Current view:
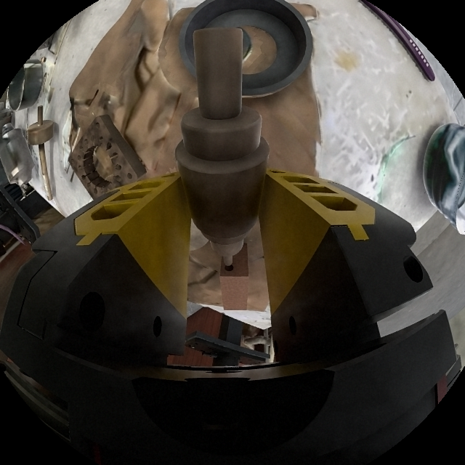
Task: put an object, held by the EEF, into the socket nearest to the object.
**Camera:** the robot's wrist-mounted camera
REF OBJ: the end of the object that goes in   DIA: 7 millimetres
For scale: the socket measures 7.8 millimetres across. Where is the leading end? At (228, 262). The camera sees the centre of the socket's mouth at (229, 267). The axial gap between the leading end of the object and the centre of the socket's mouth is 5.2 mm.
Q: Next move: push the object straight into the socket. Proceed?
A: No. Tilt the object's rear end 20.1 degrees to the far side, pivoting on its leading end. Move the object 1.5 mm to the near side. Then push it straight in.

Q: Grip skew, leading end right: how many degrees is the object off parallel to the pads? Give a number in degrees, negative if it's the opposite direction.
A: +0.5

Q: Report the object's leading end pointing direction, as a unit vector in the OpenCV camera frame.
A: [0.00, 0.55, 0.84]

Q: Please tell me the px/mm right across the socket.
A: 1.2

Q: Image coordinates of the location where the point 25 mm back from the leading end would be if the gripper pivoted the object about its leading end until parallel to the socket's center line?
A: (226, 238)

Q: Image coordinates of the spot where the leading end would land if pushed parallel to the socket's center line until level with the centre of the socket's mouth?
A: (228, 266)
